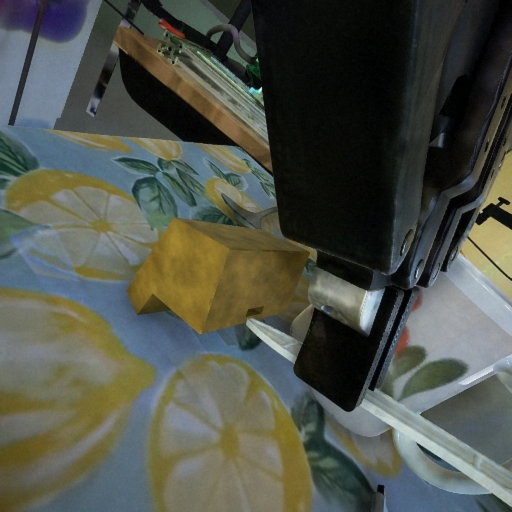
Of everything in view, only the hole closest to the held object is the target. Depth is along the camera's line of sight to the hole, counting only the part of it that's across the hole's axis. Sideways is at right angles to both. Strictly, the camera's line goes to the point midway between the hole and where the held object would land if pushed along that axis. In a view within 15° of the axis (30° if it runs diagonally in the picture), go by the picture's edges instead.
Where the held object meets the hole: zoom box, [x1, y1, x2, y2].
[200, 260, 330, 390]
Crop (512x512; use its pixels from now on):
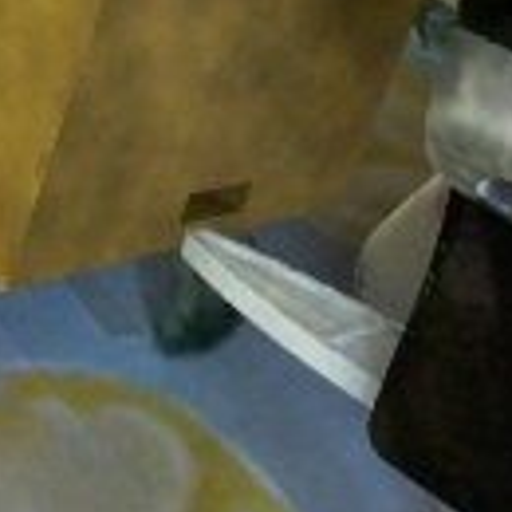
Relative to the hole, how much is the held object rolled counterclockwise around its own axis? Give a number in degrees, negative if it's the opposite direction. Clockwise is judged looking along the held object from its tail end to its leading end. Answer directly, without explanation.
1.1
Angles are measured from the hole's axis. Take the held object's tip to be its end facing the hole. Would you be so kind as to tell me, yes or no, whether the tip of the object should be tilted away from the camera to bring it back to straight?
No
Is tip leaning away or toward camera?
away
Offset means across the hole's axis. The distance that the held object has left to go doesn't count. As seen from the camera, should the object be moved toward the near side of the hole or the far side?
far
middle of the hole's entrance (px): (216, 202)
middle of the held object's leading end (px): (188, 238)
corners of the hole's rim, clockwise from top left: (189, 194), (253, 181), (242, 210), (177, 226)
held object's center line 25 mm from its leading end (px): (375, 357)
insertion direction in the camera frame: [-0.73, -0.40, 0.55]
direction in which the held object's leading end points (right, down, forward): [-0.71, -0.30, 0.64]
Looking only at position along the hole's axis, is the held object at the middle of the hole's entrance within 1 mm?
yes
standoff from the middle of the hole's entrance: 0.6 mm
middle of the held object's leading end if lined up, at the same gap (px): (221, 205)
